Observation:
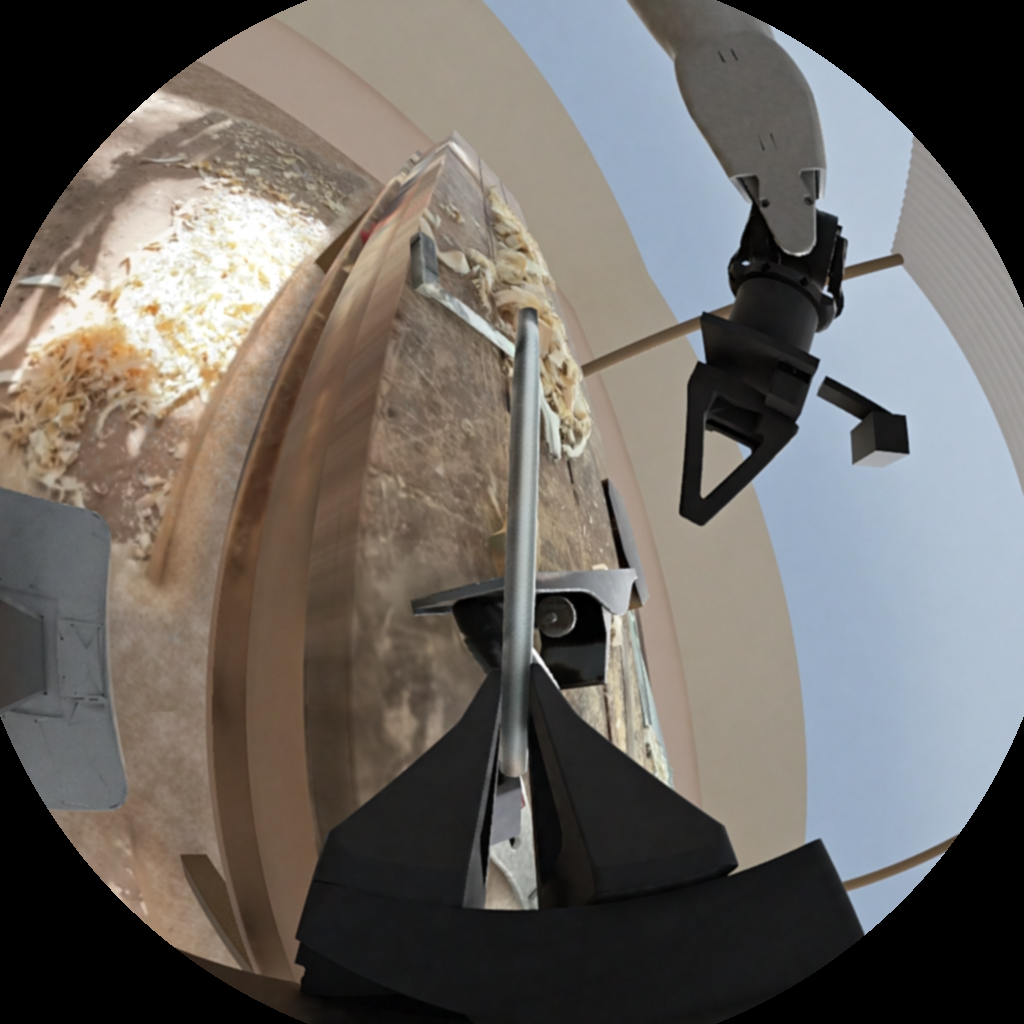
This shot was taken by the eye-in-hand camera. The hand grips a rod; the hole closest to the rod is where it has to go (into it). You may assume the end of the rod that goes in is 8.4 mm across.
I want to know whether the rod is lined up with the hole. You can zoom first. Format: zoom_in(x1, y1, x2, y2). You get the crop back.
zoom_in(410, 700, 580, 870)
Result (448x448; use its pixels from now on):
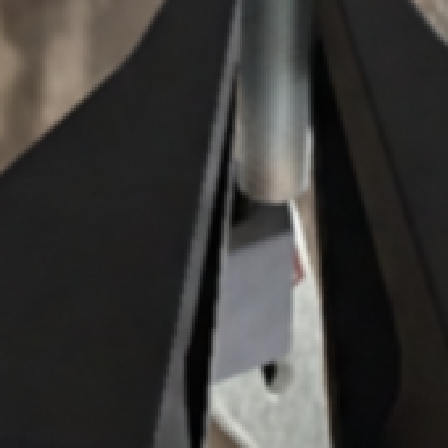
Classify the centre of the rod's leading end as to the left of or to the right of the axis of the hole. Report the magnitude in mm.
right, 8.6 mm
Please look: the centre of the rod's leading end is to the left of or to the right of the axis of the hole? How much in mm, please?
right, 8.6 mm
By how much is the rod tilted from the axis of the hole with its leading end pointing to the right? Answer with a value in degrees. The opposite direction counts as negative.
-0.9
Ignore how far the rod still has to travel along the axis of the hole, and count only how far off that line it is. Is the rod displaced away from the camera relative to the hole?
No
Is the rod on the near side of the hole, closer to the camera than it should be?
Yes
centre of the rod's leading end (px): x=272, y=187
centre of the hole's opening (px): x=200, y=200
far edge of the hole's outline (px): x=202, y=173
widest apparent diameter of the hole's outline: 104 px
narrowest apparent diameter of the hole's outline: 57 px
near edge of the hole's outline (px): x=199, y=230
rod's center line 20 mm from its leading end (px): x=278, y=50
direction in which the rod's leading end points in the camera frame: [-0.03, 1.00, -0.06]
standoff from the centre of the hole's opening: 3.7 mm
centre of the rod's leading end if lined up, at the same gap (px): x=200, y=178
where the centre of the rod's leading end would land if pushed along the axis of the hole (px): x=271, y=210
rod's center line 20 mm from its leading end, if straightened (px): x=275, y=50
